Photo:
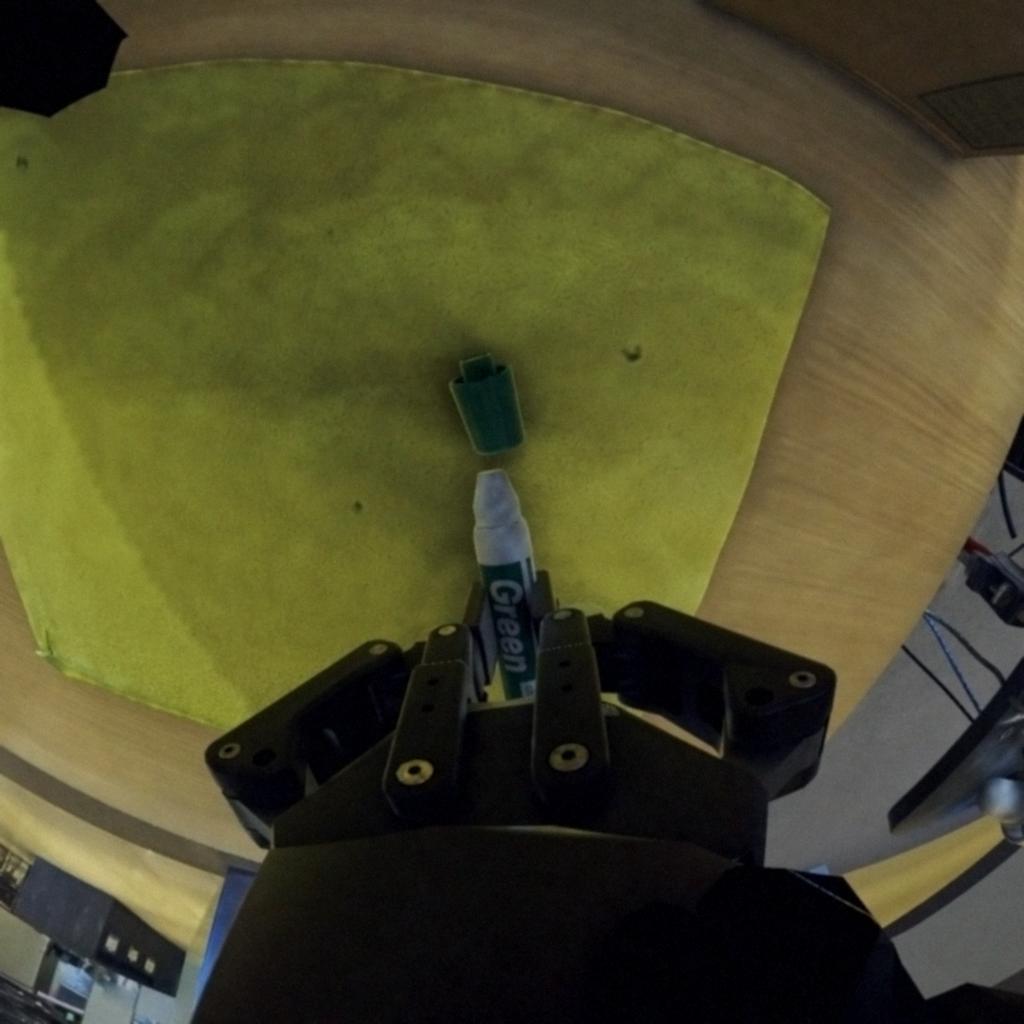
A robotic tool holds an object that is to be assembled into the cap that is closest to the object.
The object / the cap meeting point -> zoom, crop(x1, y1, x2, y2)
crop(390, 390, 590, 590)
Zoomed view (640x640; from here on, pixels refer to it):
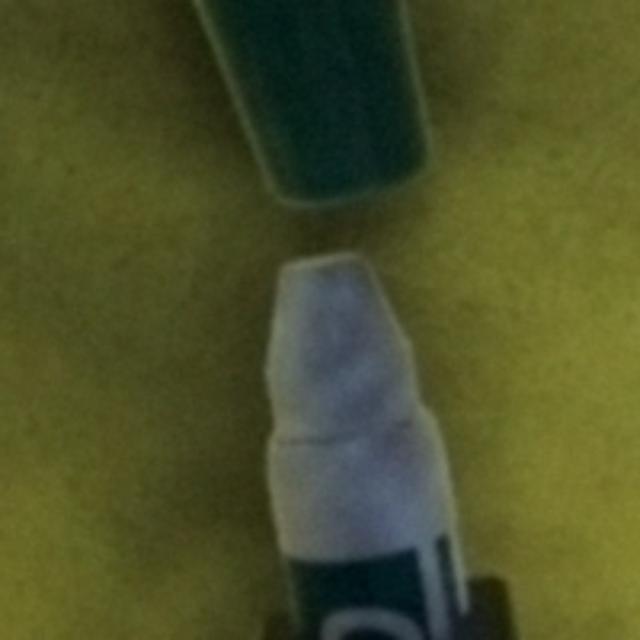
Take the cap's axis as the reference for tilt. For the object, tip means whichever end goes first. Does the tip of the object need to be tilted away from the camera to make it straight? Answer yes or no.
no
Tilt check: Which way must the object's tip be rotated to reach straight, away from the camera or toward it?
The tip must be rotated 15.9° toward the camera.
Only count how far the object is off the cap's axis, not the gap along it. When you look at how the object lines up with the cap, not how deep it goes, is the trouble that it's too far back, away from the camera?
No
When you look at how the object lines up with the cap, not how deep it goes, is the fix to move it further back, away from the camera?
Yes
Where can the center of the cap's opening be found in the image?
(352,172)
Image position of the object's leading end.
(321,260)
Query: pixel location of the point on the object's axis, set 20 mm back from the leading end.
(355,457)
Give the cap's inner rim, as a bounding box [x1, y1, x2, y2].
[279, 142, 426, 205]
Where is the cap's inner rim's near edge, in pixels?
(361,196)
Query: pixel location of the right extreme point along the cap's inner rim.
(425,150)
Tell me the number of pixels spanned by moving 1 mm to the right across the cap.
10.4
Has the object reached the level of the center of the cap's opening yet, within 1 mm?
No
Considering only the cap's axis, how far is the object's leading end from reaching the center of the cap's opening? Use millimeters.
7.2 mm
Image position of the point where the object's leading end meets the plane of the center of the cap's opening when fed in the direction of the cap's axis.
(300,193)
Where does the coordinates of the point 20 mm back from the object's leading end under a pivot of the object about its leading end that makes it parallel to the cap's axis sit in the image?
(374,433)
